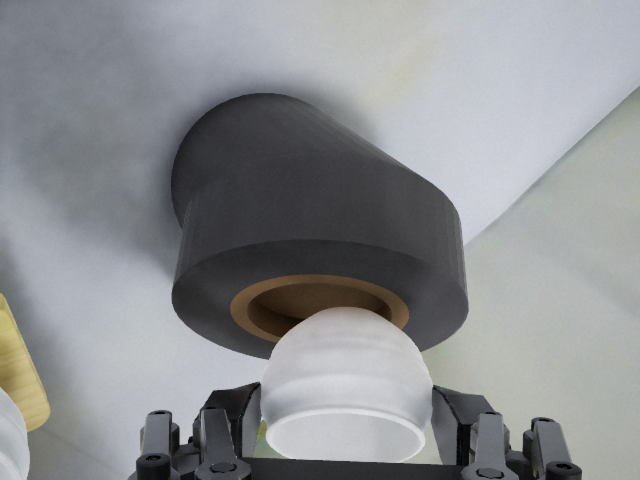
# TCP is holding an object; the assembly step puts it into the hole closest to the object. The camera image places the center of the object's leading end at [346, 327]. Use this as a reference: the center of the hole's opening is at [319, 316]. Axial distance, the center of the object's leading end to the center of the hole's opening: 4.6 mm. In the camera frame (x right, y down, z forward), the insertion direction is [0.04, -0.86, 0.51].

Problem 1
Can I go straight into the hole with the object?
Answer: Not yet. Tilt the object's tail end 7° away from the camera, pivoting on its leading end. Shift the object 10.7 mm left. Then slide it straight in.
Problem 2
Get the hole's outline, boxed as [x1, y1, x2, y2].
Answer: [247, 282, 392, 343]
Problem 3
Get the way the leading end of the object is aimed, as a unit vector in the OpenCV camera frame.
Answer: [0.04, -0.79, 0.62]
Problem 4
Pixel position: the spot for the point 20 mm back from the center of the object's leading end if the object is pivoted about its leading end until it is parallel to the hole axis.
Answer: [346, 378]
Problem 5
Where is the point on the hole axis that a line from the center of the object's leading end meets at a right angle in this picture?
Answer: [318, 327]
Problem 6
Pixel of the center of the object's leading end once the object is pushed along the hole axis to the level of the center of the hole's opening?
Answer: [347, 316]
